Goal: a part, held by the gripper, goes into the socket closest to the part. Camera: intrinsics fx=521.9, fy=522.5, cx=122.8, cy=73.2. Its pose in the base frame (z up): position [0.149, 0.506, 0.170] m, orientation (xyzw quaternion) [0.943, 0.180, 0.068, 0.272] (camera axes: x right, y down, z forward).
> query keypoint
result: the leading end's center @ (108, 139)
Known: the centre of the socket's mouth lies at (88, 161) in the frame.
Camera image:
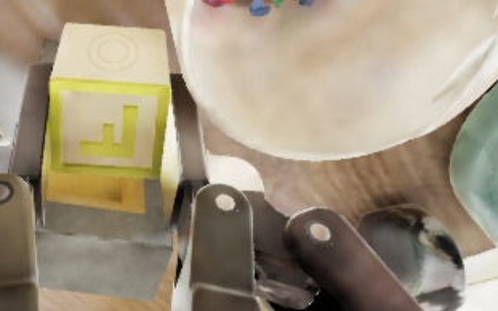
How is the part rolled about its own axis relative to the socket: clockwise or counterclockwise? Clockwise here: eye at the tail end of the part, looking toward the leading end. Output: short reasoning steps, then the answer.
Across its leading end, its midline runs from (58, 135) to (158, 142)
Matched to the socket, that would run from (58, 137) to (157, 141)
So it's rolled about 2° clockwise
Final answer: clockwise

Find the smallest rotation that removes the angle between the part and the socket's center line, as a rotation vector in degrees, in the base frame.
[1, 0, -8]

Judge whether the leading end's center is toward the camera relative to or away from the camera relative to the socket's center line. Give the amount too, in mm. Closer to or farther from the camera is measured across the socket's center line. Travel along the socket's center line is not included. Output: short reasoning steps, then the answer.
Leading end at (108, 139), socket at (88, 161)
Gap along the axis ≈ 19.3 mm
Pushed straight in, it lands at (95, 187)
Its miss has a component of 23.2 px toward the camera
Scale that way ≈ 2.19 px/mm
Offset = 23.2 / 2.19 = 10.6 mm
Final answer: 10.6 mm toward

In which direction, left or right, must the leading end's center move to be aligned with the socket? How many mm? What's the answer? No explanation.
4.2 mm left

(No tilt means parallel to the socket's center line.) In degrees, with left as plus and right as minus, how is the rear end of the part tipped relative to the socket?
+8°

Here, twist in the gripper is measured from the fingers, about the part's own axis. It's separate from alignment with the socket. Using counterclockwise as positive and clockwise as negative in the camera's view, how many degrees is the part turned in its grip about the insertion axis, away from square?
-3°

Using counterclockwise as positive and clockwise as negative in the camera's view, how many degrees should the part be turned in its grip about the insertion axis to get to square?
+3°

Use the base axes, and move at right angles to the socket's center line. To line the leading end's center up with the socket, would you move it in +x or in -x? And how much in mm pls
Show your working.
Move right ≈ -4.2 mm, along [0.97, 0.17, 0.15]
Move away from the camera ≈ 10.6 mm, along [0.15, 0.03, -0.99]
x: -4.2 × 0.97 + 10.6 × 0.15 = -2.5 mm
Final answer: 2.5 mm -x
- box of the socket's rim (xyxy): [36, 123, 135, 205]
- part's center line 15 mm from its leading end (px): (111, 96)
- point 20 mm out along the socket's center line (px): (100, 113)
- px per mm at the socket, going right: 3.1
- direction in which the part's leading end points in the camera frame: [-0.07, 0.85, 0.52]
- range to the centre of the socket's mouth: 17.2 cm
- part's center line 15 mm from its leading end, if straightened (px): (119, 97)
